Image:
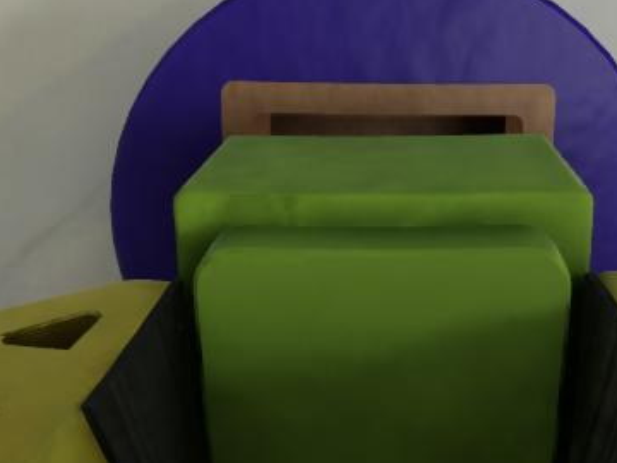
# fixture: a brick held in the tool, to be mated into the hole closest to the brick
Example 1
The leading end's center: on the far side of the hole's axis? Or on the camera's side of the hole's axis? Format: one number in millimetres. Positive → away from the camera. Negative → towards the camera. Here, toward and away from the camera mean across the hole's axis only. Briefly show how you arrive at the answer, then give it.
Leading end at [386, 286], hole at [386, 240]
Gap along the axis ≈ 20.8 mm
Pushed straight in, it lands at [387, 211]
Its miss has a component of 28.7 px towards the camera
Scale that way ≈ 7.21 px/mm
Offset = 28.7 / 7.21 = 4.0 mm
Answer: -4.0
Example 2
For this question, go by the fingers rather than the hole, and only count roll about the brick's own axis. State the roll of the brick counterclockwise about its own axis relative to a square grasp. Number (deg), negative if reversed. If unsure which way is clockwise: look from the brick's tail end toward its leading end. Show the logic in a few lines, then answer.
Across its leading end, its midline runs from [231, 282] to [542, 281]
Square in the fingers, that would run from [231, 283] to [542, 280]
So it's rolled about 1° clockwise
Answer: -1
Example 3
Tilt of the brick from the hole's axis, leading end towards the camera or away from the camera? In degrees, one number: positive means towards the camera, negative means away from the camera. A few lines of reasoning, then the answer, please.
If it were straight, the brick would be seen about 27° from end-on
It's seen about 24° from end-on
Its tail end leans 27 - 24 = 3° towards the camera, so its leading end points away from the camera
Answer: -3
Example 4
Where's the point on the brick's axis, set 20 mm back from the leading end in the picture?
[382, 386]
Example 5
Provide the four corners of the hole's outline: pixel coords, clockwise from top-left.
[252, 112], [523, 115], [507, 349], [260, 345]
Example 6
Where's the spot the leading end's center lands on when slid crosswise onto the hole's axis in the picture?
[384, 319]
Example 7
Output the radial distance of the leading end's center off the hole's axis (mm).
4.0 mm
